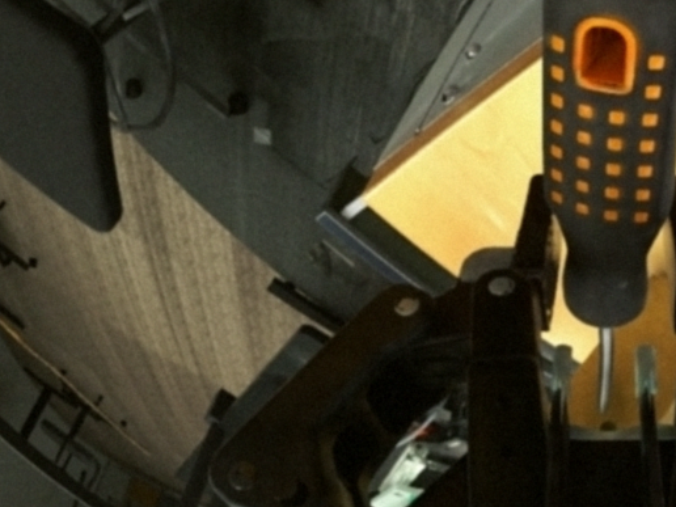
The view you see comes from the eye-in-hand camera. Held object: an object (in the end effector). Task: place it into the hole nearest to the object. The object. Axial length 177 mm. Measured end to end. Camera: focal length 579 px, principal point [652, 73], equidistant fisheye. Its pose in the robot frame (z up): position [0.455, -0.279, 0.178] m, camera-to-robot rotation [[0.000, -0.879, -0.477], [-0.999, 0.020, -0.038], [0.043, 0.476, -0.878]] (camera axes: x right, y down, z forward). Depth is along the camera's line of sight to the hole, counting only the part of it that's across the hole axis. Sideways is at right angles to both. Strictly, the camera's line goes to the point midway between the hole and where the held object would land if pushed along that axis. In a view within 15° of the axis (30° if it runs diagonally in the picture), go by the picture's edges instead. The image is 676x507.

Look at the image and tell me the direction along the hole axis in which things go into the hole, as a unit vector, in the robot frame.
[-0.96, -0.27, 0.00]
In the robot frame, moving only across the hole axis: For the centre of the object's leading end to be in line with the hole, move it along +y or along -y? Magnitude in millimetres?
-y, 2 mm
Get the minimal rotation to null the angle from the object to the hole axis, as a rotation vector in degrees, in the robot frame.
[0, 1, 20]
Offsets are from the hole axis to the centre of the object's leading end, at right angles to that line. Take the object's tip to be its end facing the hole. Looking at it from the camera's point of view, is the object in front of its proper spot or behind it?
behind
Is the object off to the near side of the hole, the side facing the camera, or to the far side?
far
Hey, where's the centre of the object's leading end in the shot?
[602, 413]
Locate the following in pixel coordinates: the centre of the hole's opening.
[608, 427]
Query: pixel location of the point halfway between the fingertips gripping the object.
[611, 198]
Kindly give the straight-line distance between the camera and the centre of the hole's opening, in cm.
22.9 cm
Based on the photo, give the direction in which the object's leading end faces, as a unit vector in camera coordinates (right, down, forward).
[-0.08, 0.87, 0.48]
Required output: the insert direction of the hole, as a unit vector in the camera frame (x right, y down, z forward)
[0.27, 0.84, 0.47]
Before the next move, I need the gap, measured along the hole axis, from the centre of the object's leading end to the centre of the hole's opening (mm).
2 mm
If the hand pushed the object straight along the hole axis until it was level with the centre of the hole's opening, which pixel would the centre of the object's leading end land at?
[604, 415]
